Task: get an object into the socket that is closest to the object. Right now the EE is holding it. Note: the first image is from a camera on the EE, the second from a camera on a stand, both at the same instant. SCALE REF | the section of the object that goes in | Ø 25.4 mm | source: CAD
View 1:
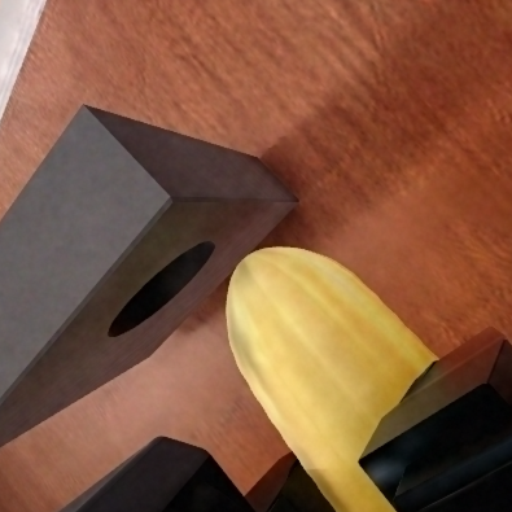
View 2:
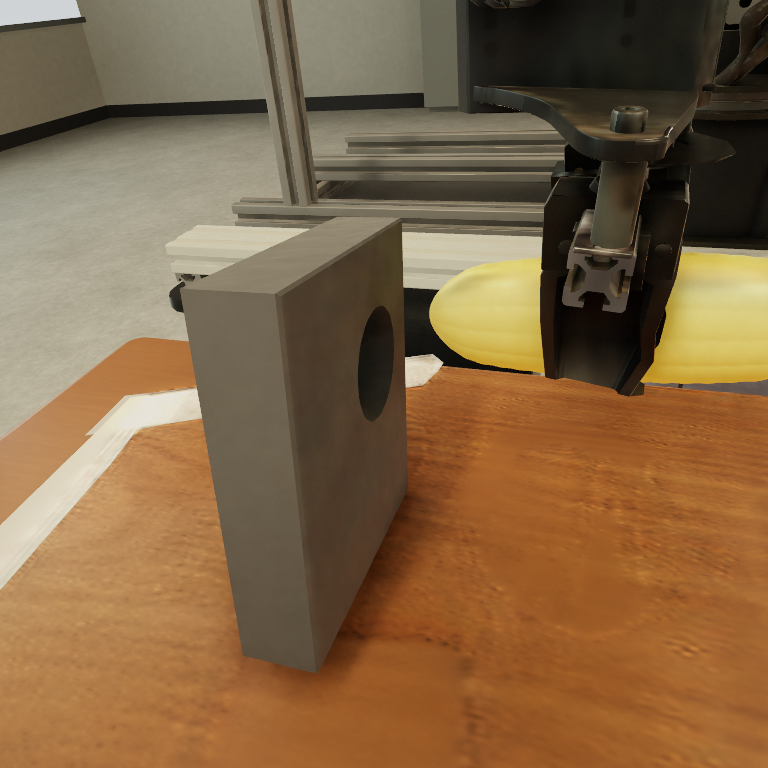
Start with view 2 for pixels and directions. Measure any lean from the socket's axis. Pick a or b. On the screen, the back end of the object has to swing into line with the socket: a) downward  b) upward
a
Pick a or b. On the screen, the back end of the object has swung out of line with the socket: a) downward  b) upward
b
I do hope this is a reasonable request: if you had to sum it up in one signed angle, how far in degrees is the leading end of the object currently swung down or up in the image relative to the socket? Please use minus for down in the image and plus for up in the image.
-2°
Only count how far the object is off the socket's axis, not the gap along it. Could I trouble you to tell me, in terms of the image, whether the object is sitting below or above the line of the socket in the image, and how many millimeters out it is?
Above, 14.3 mm
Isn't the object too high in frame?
Yes
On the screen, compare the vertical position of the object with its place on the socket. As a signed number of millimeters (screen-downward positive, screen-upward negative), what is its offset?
-14.3 mm
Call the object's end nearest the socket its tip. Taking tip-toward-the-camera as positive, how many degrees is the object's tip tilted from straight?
-3 degrees
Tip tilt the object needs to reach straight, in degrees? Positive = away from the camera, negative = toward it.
-3°
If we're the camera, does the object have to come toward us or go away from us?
toward us
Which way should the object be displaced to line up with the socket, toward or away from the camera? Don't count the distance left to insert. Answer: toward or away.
toward
